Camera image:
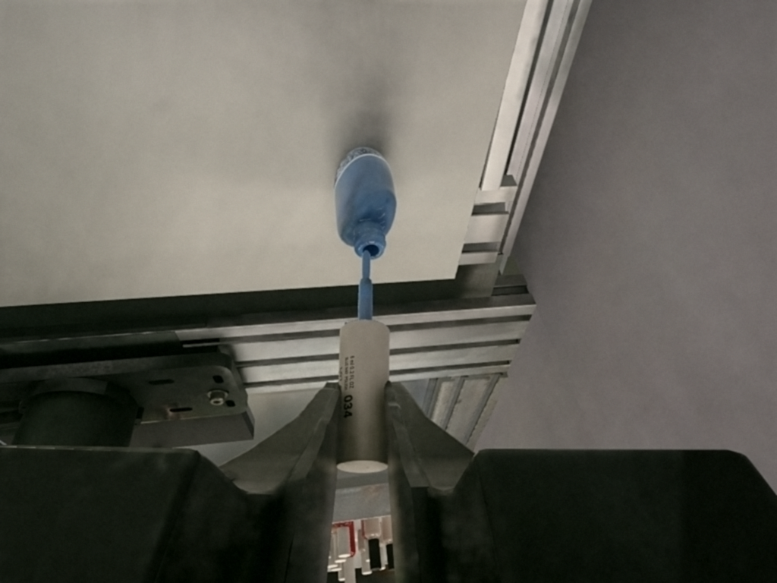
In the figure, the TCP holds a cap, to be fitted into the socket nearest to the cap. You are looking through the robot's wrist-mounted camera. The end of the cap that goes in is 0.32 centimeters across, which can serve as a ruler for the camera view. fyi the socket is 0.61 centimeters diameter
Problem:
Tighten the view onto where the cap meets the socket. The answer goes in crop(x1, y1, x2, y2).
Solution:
crop(310, 200, 430, 320)
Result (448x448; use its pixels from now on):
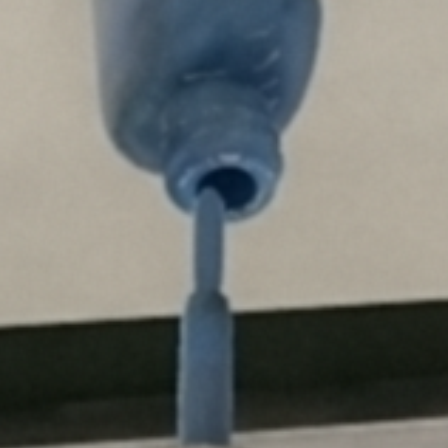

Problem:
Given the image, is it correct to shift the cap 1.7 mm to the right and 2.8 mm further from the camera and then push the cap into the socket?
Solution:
No. Tilt the cap's tail end 6° to the right and 7° nearer to the camera, pivoting on its leading end. Then make that move, and guide it straight in.

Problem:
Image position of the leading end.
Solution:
(209, 192)

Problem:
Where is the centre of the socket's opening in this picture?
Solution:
(226, 189)

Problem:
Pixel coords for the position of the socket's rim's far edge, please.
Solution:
(228, 210)

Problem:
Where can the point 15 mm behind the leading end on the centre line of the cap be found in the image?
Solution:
(207, 314)

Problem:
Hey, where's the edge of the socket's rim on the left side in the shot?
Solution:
(196, 193)

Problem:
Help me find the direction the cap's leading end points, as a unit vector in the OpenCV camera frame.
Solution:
[-0.01, -0.83, 0.55]

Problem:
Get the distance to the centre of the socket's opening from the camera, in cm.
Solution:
17.7 cm

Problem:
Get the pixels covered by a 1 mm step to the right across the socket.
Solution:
9.7

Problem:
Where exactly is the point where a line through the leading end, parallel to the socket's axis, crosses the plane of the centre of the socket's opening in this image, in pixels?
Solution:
(207, 172)

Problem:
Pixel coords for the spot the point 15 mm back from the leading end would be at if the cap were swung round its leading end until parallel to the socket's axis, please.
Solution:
(223, 301)

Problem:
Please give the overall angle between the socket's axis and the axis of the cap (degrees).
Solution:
9°
